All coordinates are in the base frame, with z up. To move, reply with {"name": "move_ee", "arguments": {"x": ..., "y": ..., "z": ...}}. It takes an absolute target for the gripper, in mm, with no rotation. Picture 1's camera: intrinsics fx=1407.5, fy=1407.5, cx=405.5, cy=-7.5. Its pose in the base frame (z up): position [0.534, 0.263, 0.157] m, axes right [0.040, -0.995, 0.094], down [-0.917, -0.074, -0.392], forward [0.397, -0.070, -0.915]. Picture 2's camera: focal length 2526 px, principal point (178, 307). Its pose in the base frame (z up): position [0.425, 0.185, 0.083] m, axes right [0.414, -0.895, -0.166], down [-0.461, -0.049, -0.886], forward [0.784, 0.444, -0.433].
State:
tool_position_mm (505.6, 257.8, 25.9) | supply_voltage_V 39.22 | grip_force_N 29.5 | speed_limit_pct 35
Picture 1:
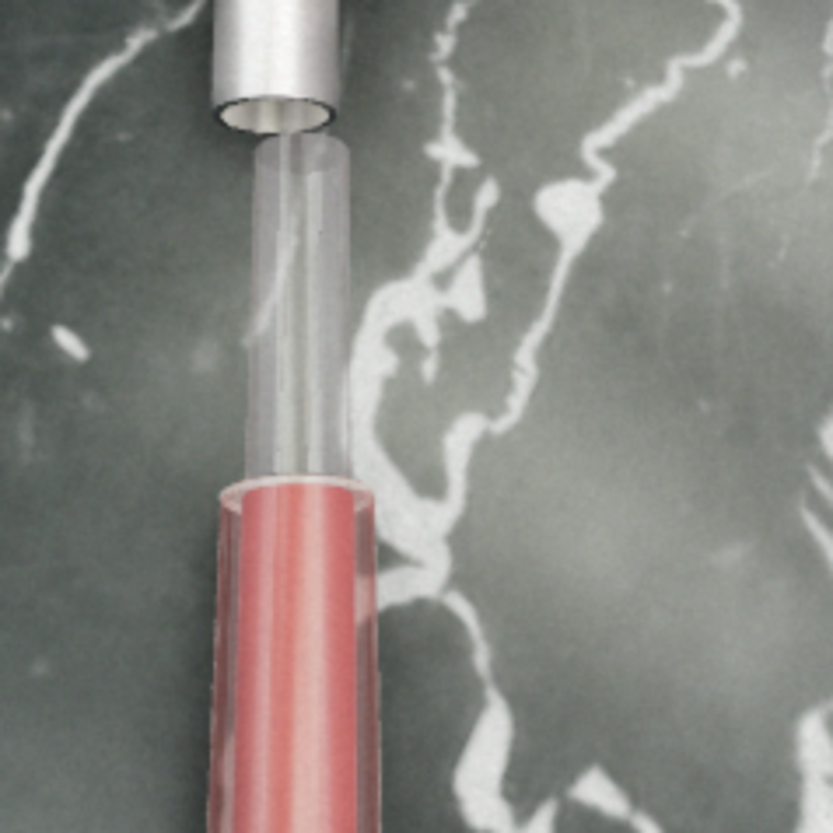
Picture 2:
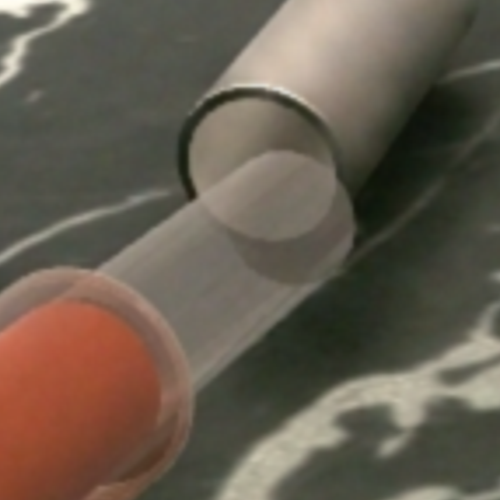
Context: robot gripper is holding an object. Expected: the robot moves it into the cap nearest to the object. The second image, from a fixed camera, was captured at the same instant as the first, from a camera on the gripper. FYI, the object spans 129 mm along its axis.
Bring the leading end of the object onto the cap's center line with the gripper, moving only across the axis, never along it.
{"name": "move_ee", "arguments": {"x": 505.4, "y": 260.8, "z": 28.3}}

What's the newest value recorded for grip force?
29.5 N
